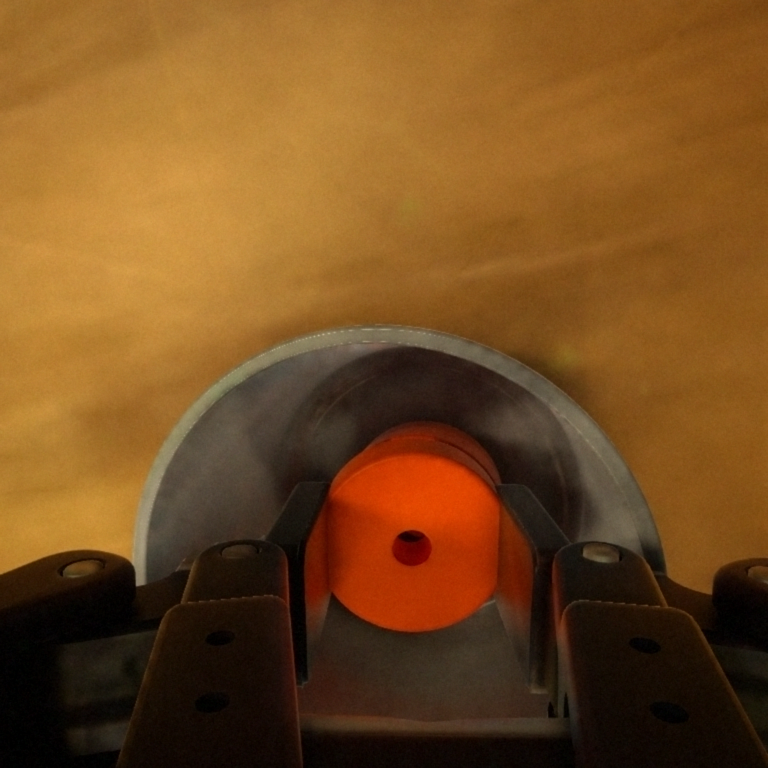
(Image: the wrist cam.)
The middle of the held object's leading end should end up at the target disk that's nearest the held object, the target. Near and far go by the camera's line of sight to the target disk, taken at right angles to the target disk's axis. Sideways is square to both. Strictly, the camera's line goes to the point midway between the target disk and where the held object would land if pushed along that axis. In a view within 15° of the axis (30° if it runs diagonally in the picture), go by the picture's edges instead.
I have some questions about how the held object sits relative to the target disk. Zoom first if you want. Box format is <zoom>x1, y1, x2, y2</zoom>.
<zoom>250, 390, 570, 710</zoom>
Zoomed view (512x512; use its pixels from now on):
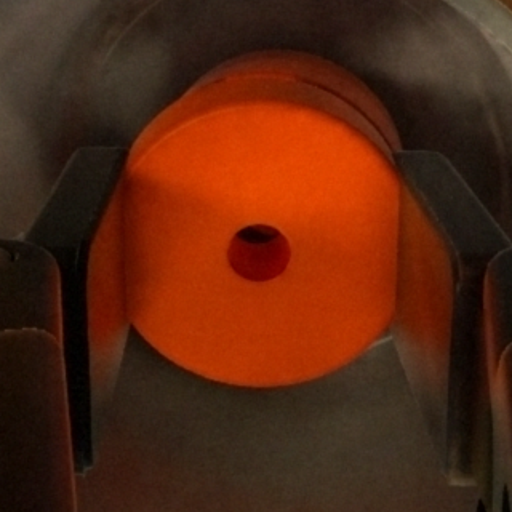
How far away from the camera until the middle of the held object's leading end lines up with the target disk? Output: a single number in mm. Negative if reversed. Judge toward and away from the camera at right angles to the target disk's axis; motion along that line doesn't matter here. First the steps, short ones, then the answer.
Leading end at (259, 213), target disk at (267, 209)
Gap along the axis ≈ 6.3 mm
Pushed straight on, it lands at (266, 197)
Its miss has a component of 10.4 px nearer to the camera
Scale that way ≈ 7.12 px/mm
Offset = 10.4 / 7.12 = 1.5 mm
=> 1.5
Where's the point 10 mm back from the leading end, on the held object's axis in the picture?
(261, 250)
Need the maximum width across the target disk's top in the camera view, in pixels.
280
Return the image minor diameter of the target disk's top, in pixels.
259
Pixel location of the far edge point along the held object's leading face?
(208, 335)
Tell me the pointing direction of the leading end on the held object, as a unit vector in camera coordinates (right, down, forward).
[0.02, -0.22, 0.97]
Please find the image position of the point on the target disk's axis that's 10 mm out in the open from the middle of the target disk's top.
(256, 236)
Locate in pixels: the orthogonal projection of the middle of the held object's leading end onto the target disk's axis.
(260, 226)
